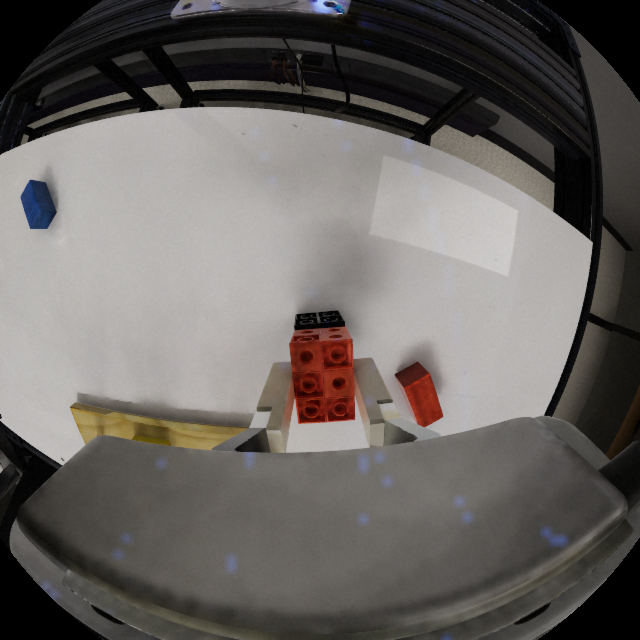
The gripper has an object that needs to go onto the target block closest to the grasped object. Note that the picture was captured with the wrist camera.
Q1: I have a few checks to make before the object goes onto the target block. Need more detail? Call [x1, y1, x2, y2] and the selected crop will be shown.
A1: [270, 280, 410, 420]
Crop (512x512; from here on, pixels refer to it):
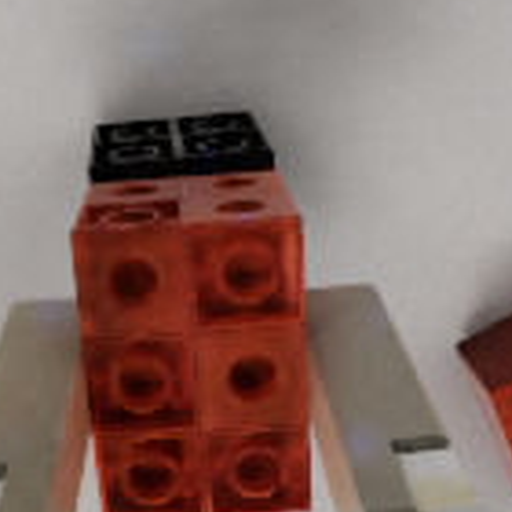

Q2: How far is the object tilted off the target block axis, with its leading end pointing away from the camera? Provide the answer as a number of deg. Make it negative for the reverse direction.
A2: 5

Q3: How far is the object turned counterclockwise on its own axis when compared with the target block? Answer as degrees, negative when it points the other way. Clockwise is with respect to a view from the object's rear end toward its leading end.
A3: -1

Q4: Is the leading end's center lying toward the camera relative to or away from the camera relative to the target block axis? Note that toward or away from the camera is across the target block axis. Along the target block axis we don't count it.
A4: away

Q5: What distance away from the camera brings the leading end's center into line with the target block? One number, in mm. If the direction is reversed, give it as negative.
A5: -3.2
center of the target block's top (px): (192, 285)
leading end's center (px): (193, 309)
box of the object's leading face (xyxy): [89, 169, 290, 435]
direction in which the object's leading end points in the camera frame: [-0.01, -0.17, 0.98]
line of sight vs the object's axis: 20°
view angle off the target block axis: 23°
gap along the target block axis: 5.1 mm
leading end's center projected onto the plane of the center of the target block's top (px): (192, 299)
